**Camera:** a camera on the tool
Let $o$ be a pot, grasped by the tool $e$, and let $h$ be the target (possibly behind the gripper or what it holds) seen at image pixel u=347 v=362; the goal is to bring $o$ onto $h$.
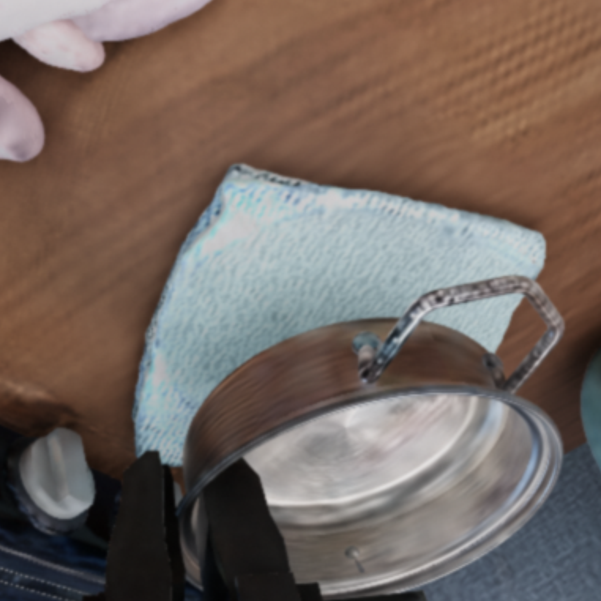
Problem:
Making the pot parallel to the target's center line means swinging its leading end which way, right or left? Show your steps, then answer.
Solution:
Leading end at [344, 425]
30 mm back along its center line: [372, 518]
If it were straight, that would be at [379, 518]
The difference has a component of 6.2 px left
At about 3.97 px/mm, that's 6.2 / 3.97 = 1.6 mm
Its back end leans asin(1.6 / 30) = 3° that way, so its leading end points right
So: left
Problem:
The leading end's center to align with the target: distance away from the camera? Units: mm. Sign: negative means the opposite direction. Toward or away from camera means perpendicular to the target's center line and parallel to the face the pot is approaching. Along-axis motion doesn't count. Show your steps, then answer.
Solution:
Leading end at [344, 425], target at [347, 362]
Gap along the axis ≈ 33.1 mm
Pushed straight on, it lands at [312, 340]
Its miss has a component of 33.7 px closer to the camera
Scale that way ≈ 2.02 px/mm
Offset = 33.7 / 2.02 = 16.7 mm
So: 16.7
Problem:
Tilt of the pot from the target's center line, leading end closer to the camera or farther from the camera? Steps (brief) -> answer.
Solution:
Leading end at [344, 425]
30 mm back along its center line: [372, 518]
If it were straight, that would be at [379, 518]
The difference has a component of 2.1 px closer to the camera
At about 1.68 px/mm, that's 2.1 / 1.68 = 1.2 mm
Its back end leans asin(1.2 / 30) = 2° that way, so its leading end points farther from the camera
So: farther
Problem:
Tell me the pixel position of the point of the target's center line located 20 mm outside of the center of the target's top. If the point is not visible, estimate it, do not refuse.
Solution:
[366, 410]
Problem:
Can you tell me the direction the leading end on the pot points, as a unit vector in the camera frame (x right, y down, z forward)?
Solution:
[-0.19, -0.75, 0.63]
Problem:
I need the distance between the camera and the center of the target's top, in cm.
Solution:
22.4 cm
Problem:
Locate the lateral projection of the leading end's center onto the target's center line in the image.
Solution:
[380, 444]
